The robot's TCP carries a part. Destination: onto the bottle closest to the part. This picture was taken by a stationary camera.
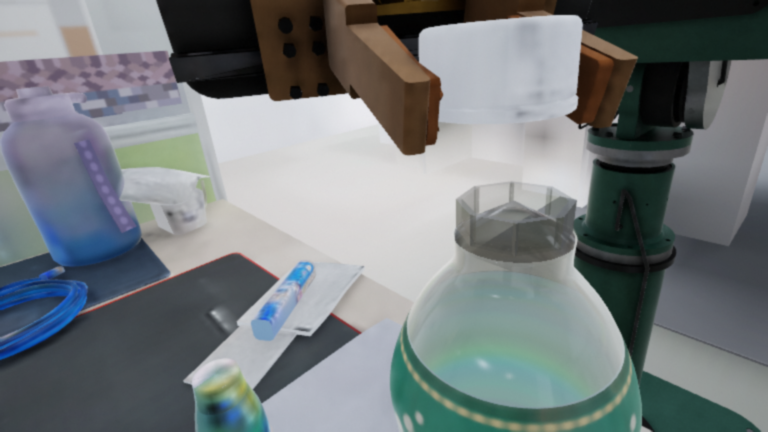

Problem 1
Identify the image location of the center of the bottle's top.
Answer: [514, 199]
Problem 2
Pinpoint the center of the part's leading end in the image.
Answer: [493, 110]
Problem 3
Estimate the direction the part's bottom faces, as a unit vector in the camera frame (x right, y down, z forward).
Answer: [0.07, 0.92, 0.39]
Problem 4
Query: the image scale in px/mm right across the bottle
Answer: 4.8
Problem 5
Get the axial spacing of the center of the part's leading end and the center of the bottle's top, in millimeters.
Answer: 19.6
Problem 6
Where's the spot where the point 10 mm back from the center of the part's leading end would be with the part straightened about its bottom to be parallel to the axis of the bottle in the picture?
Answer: [495, 57]
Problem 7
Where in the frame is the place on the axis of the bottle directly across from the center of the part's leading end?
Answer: [518, 108]
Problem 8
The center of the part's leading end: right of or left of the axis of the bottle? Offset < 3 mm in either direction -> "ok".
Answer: left
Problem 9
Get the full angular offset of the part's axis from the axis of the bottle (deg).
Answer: 1
